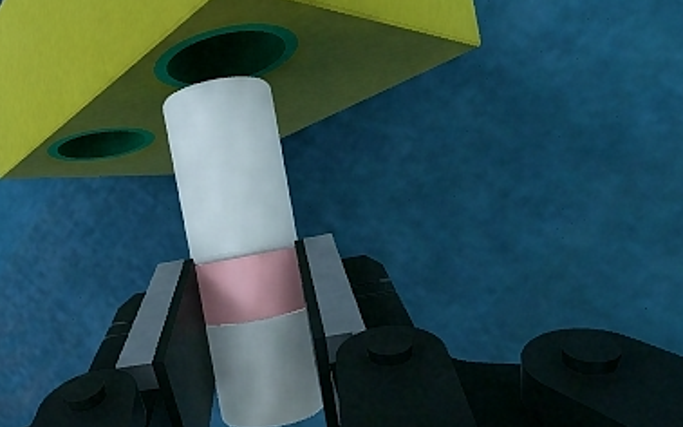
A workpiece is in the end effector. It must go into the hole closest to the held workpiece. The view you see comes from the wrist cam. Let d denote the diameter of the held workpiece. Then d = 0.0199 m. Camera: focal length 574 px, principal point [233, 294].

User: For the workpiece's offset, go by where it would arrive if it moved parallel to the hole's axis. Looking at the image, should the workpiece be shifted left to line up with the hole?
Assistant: No

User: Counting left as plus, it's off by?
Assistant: 3 mm

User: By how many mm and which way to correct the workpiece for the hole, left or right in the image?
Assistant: 3 mm right

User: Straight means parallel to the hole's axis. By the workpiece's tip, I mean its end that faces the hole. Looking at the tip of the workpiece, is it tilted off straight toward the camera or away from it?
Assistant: Toward

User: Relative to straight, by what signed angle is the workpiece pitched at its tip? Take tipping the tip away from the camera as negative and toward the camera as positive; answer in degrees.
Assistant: +3°

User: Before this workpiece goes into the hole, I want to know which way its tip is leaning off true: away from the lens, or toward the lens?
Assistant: Toward the lens
